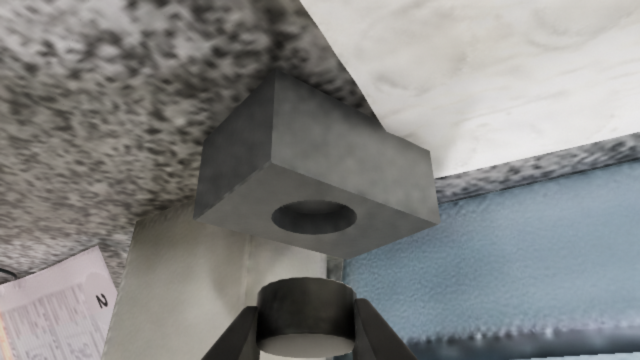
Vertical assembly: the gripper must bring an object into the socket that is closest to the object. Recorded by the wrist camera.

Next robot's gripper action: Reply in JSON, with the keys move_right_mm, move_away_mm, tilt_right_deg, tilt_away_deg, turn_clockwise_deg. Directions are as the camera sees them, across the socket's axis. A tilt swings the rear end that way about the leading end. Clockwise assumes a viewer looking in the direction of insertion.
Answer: {"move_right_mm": 2.0, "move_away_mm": 16.6, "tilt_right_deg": 0, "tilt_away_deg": 5, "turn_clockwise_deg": 0}
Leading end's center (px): (307, 294)
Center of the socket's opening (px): (314, 218)
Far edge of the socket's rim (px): (314, 234)
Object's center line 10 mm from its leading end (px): (306, 334)
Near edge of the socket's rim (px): (314, 199)
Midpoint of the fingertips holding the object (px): (305, 322)
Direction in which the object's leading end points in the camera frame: [0.00, -0.83, 0.56]
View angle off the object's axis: 70.2°
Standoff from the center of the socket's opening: 28.5 mm
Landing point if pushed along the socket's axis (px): (307, 195)
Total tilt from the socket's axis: 5.5°
